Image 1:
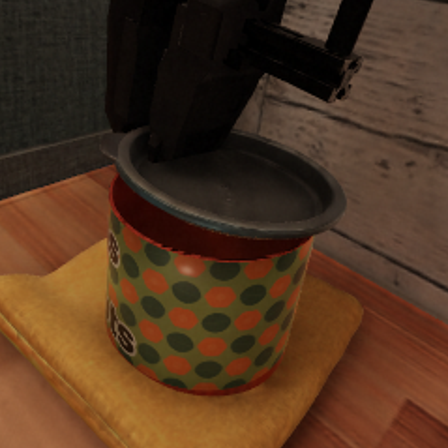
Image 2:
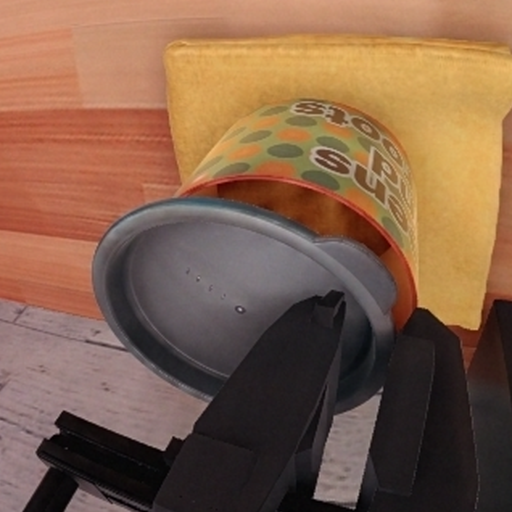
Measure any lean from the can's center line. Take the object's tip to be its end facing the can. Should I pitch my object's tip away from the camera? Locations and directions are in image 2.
Yes.
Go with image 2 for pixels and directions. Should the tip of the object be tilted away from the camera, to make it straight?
Yes
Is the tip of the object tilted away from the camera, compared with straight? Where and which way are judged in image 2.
No
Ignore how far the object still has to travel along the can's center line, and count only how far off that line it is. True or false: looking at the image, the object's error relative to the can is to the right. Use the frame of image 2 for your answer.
False
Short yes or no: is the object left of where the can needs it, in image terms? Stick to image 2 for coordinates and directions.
Yes
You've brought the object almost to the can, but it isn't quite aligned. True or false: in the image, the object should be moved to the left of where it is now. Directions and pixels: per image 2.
False
